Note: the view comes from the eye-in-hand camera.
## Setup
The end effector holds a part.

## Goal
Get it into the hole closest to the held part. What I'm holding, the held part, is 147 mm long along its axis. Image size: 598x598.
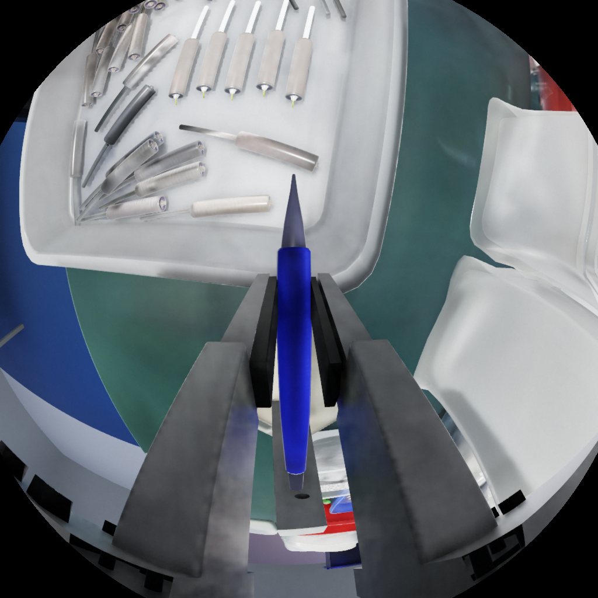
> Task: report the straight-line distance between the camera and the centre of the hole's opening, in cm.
15.1 cm
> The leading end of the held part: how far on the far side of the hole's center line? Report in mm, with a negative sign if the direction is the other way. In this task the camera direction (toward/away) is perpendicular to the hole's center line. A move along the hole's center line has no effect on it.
0.5
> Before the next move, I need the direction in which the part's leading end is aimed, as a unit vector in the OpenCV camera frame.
[0.00, 0.98, 0.18]
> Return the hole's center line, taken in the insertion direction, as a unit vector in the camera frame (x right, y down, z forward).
[0.00, 0.91, 0.41]
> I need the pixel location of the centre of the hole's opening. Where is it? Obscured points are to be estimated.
(302, 496)
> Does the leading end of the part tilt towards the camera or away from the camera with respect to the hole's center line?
towards
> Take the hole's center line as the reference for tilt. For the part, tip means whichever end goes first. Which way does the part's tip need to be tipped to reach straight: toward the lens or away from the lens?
Away from the lens, by 14°.
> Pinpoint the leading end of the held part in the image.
(296, 490)
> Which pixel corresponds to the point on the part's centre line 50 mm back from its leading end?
(295, 429)
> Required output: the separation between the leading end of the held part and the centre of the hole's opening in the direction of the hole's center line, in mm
10.7 mm
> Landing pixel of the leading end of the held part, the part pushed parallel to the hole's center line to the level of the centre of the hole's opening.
(296, 495)
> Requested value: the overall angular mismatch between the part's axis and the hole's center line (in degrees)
14°
